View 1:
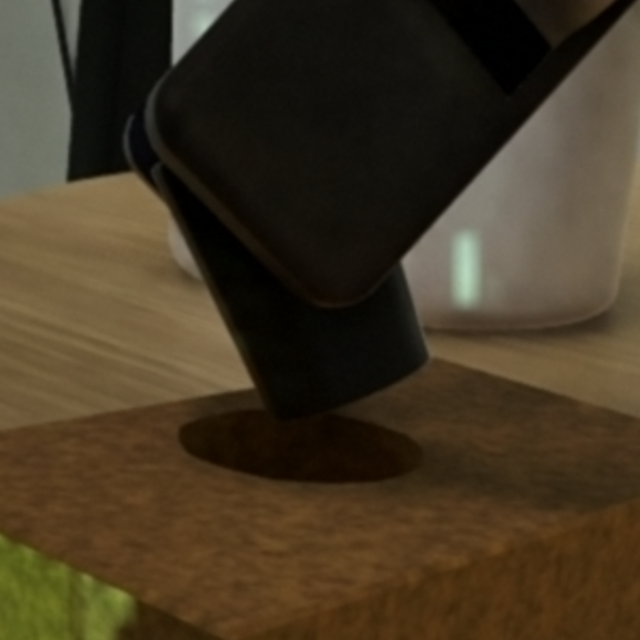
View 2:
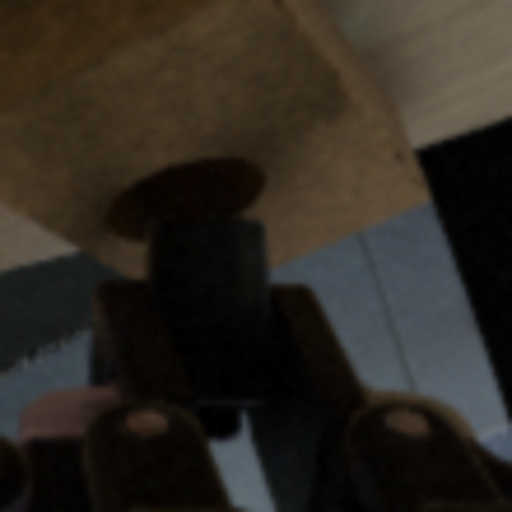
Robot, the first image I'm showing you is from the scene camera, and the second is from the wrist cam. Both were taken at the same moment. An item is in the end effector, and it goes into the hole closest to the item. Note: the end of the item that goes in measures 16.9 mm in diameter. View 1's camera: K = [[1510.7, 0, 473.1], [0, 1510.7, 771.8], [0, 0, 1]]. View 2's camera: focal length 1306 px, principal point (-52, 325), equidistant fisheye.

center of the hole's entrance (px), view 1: (303, 444)
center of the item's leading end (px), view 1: (351, 390)
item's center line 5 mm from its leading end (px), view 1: (330, 337)
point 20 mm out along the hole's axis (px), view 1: (316, 216)
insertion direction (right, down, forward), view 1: [-0.11, 0.88, 0.47]
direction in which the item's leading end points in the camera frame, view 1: [0.35, 0.85, 0.39]
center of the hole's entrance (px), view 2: (185, 201)
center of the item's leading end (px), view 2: (206, 221)
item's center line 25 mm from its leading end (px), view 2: (204, 411)
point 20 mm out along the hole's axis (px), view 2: (226, 335)
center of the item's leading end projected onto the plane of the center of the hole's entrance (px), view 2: (195, 186)
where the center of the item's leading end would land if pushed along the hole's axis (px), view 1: (347, 447)

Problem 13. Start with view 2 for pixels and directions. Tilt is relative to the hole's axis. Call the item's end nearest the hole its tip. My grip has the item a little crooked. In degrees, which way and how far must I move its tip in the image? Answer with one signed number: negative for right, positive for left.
18°

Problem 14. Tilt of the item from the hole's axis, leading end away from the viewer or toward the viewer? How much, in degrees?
toward, 20 degrees

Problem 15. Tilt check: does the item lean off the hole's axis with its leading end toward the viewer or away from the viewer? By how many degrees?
toward, 20 degrees

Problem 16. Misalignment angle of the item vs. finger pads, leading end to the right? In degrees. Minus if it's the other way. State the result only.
0

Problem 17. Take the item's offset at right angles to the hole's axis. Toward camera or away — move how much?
3.6 mm away from the camera.

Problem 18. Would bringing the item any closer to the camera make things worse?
Yes

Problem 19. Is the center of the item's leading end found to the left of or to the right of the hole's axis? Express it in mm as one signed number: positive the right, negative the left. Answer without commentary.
1.9

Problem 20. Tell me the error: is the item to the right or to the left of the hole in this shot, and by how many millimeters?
To the right, 1.9 millimeters

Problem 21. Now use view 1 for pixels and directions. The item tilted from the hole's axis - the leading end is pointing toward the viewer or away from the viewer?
toward

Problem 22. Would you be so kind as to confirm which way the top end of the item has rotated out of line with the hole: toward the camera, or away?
Away
